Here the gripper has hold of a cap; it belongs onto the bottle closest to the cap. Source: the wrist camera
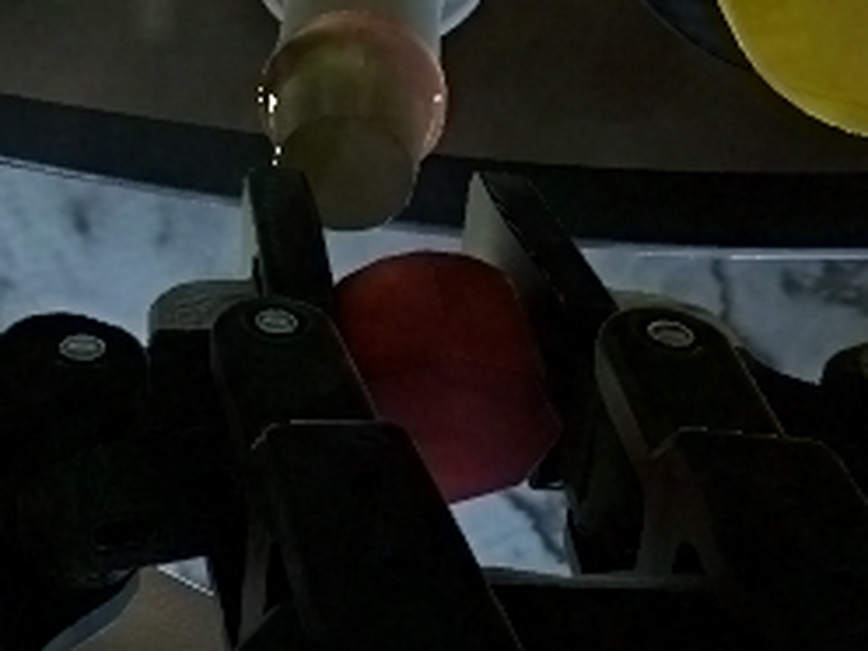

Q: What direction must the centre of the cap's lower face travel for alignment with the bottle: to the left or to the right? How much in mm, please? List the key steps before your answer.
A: Leading end at [418, 328], bottle at [344, 175]
Gap along the axis ≈ 29.6 mm
Pushed straight on, it lands at [420, 183]
Its miss has a component of 77.2 px to the right
Scale that way ≈ 7.9 px/mm
Offset = 77.2 / 7.9 = 9.8 mm
So: 9.8 mm left
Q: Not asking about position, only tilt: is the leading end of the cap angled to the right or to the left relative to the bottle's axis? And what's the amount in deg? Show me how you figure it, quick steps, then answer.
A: Leading end at [418, 328]
10 mm back along its center line: [434, 400]
If it were straight, that would be at [418, 389]
The difference has a component of 17.6 px to the right
At about 9.99 px/mm, that's 17.6 / 9.99 = 1.8 mm
Its back end leans asin(1.8 / 10) = 10° that way, so its leading end points to the left
So: 10° left
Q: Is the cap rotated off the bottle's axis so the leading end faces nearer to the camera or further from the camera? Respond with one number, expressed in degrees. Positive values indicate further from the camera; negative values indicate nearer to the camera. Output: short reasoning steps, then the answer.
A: Leading end at [418, 328]
10 mm back along its center line: [434, 400]
If it were straight, that would be at [418, 389]
The difference has a component of 10.4 px further from the camera
At about 7.43 px/mm, that's 10.4 / 7.43 = 1.4 mm
Its back end leans asin(1.4 / 10) = 8° that way, so its leading end points nearer to the camera
So: -8
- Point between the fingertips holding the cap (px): [378, 236]
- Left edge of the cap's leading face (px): [309, 332]
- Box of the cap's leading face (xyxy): [312, 251, 528, 399]
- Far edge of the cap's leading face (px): [409, 400]
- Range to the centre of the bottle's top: 17.5 cm
